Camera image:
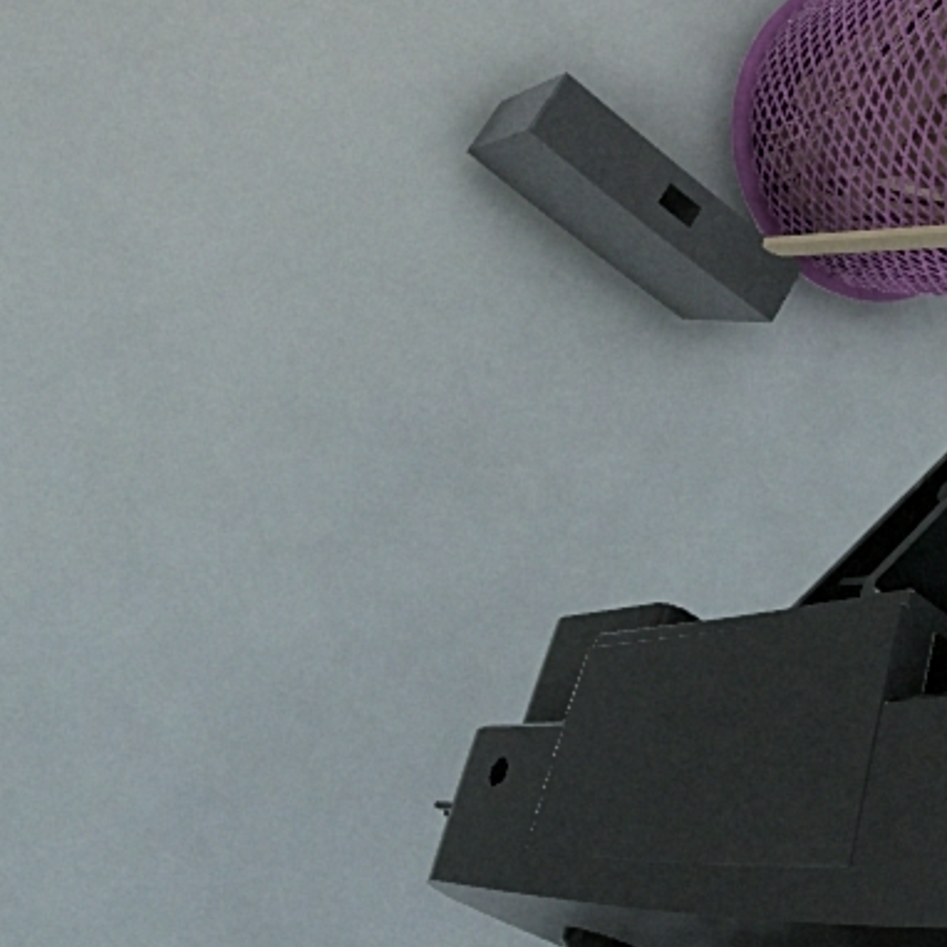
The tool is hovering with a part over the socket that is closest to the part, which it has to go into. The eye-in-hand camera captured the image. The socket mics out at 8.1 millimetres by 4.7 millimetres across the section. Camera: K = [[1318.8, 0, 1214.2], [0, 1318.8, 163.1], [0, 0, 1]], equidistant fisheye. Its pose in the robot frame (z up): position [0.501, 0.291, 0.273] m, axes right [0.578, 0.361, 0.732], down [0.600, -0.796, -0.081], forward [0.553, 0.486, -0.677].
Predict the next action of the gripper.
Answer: Tilt the part's tail end 7 degrees toward the viewer, pivoting on its leading end. Turn it 10 degrees clockwise, as seen from its tail end. Shift the part 9 mm toward the top of the picture and 6 mm toward the viewer. Then push it straight in.
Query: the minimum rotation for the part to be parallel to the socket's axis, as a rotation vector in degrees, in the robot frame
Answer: [4, -6, 0]
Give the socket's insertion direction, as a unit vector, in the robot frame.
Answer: [0.00, 0.00, -1.00]
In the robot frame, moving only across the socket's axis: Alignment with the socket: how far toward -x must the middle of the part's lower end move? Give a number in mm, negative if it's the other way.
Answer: 10
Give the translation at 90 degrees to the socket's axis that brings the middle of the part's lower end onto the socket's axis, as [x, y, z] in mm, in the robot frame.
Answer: [-10.3, 3.1, 0.0]
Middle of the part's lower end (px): x=769, y=247
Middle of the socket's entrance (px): x=679, y=205
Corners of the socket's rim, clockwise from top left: x=670, y=182, x=702, y=208, x=689, y=228, x=657, y=202
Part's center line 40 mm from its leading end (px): x=919, y=237
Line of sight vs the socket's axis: 24 degrees
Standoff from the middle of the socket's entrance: 23 mm
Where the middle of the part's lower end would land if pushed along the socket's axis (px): x=712, y=250
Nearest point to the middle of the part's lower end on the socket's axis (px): x=734, y=197
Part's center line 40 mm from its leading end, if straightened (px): x=893, y=239
